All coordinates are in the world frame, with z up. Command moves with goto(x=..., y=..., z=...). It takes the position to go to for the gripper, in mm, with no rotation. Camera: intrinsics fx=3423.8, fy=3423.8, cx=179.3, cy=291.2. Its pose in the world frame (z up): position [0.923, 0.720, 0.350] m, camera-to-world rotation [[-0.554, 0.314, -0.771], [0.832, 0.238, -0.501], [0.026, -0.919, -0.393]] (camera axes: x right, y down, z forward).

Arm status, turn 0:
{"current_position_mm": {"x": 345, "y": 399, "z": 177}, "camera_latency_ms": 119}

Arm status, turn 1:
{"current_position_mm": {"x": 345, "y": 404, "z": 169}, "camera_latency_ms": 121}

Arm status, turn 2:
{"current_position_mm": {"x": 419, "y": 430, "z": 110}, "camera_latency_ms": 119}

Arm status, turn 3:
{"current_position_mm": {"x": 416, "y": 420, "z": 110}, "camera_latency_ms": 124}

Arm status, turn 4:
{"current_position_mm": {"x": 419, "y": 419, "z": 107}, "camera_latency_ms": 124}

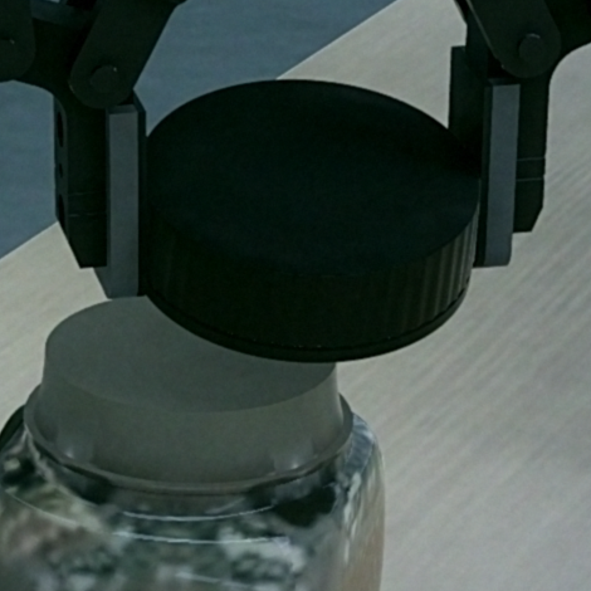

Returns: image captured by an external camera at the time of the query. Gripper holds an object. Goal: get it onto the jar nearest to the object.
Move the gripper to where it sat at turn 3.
goto(x=416, y=420, z=110)
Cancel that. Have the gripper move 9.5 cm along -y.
goto(x=419, y=324, z=107)
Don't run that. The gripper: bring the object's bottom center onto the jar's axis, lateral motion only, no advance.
goto(x=431, y=404, z=107)
